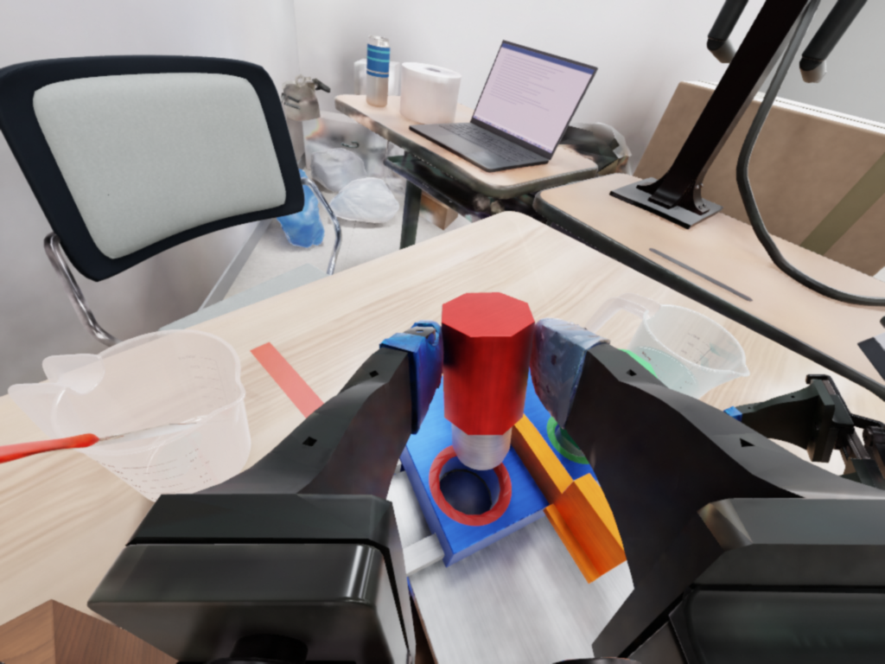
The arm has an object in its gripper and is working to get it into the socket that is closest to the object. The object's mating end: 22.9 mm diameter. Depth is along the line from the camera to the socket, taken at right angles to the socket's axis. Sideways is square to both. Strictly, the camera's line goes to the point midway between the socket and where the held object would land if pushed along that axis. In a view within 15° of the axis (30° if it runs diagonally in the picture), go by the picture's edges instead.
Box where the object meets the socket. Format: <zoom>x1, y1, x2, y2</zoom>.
<zoom>320, 270, 630, 580</zoom>
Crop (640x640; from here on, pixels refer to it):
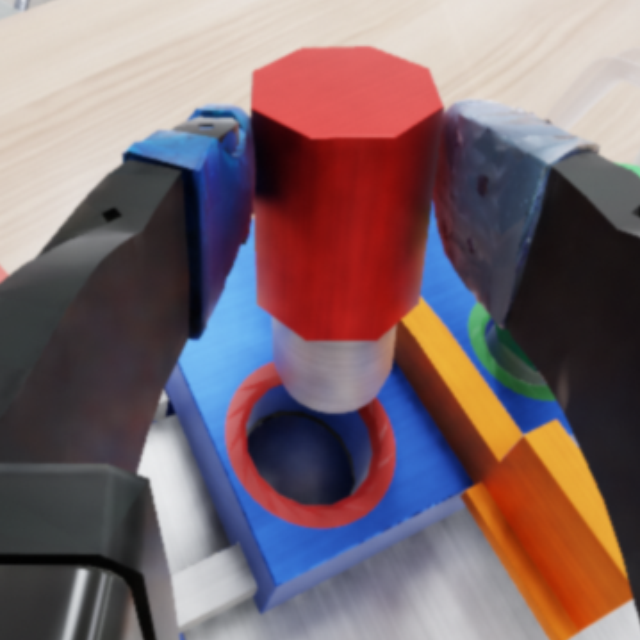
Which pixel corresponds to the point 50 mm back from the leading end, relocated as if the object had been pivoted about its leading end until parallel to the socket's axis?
(406, 201)
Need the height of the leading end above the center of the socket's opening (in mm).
5.4 mm
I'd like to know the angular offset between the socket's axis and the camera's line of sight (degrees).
28°
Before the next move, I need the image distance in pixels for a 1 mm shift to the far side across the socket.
4.9
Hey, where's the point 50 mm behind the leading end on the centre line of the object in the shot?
(340, 160)
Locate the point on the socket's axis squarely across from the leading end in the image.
(317, 422)
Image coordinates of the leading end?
(331, 370)
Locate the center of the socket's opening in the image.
(311, 435)
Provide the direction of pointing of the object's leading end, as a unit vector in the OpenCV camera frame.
[0.03, 0.84, 0.53]
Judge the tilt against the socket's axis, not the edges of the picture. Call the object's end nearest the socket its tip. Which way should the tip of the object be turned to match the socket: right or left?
Left
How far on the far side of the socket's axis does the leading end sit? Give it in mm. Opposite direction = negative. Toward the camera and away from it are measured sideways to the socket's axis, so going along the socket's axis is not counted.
11.3
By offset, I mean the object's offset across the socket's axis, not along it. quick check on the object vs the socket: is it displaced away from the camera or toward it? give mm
away from the camera, 11.3 mm
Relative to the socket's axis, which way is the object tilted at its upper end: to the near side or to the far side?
far side
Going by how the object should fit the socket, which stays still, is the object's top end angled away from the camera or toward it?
The top end is angled 5 degrees away from the camera.
